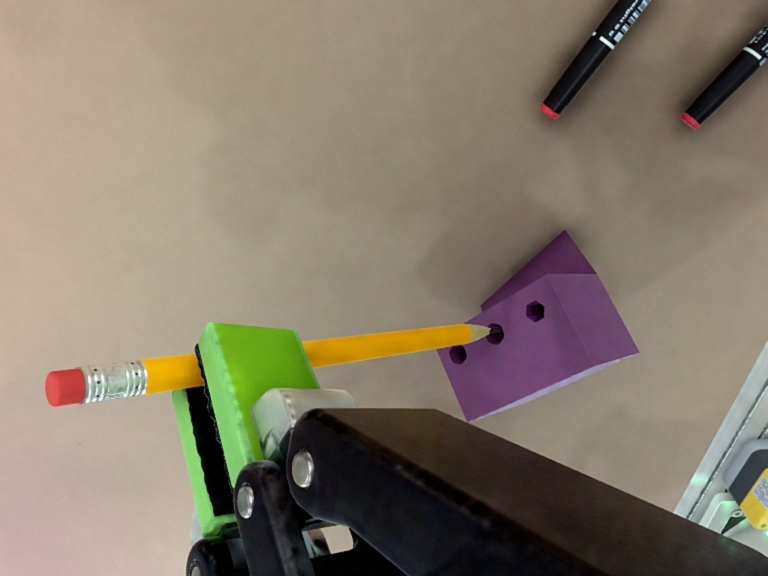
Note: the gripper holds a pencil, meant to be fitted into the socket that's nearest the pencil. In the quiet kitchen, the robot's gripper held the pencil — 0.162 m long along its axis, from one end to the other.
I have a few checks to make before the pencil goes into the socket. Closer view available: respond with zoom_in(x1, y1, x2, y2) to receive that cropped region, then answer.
zoom_in(440, 280, 540, 380)
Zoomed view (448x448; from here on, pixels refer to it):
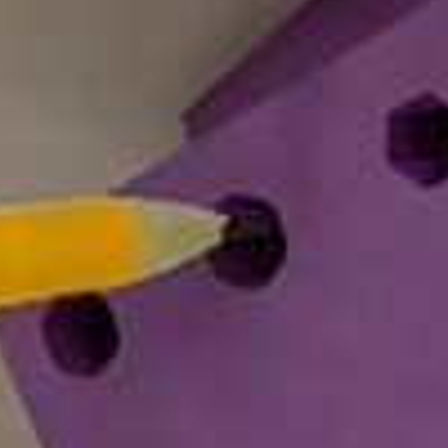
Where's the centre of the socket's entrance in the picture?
(244, 241)
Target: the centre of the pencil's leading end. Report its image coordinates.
(273, 219)
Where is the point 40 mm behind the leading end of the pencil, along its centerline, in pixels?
(6, 255)
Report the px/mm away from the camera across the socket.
9.5
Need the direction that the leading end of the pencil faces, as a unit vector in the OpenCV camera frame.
[0.67, -0.02, 0.74]
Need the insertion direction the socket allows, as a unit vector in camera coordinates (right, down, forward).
[0.67, -0.02, 0.74]
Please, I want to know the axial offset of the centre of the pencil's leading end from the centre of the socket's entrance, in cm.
0.27 cm
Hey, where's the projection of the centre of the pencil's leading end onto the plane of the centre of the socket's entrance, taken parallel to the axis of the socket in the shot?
(288, 217)
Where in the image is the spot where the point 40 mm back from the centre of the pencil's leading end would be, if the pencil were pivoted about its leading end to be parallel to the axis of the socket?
(4, 255)
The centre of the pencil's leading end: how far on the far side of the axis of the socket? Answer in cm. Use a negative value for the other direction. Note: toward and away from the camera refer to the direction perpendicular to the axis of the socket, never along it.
-0.50
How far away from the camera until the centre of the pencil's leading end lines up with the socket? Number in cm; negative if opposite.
+0.50
